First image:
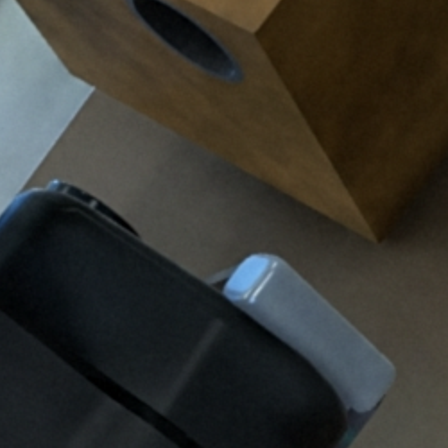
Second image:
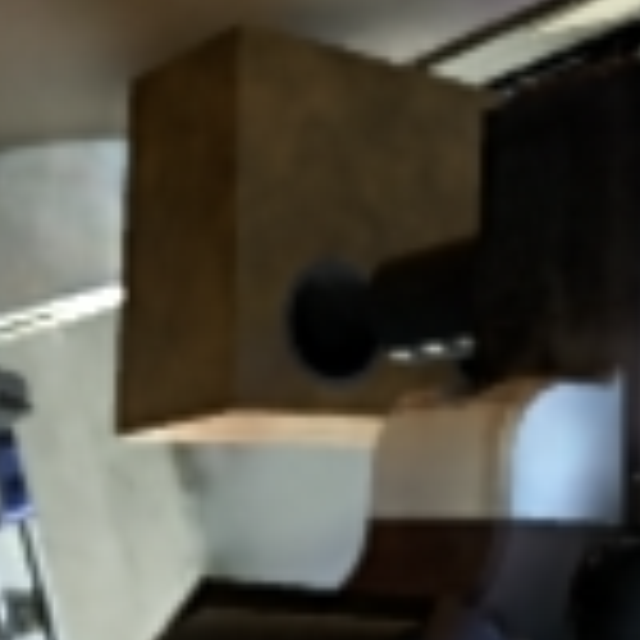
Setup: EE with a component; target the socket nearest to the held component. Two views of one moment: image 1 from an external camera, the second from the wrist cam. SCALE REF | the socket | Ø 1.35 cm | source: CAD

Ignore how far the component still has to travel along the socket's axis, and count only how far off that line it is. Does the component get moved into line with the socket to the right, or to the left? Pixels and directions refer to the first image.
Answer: left
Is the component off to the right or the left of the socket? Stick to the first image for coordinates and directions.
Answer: It's off to the right.
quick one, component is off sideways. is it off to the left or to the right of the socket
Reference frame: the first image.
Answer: to the right
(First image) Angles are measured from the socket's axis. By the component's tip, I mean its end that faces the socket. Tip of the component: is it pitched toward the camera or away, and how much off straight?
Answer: Away, 4°
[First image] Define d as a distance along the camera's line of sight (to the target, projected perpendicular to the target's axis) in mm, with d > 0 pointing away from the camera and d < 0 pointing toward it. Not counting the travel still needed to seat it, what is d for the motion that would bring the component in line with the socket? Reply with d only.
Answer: 6.2
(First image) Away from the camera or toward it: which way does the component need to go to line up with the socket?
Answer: away
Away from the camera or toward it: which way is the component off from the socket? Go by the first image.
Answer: toward
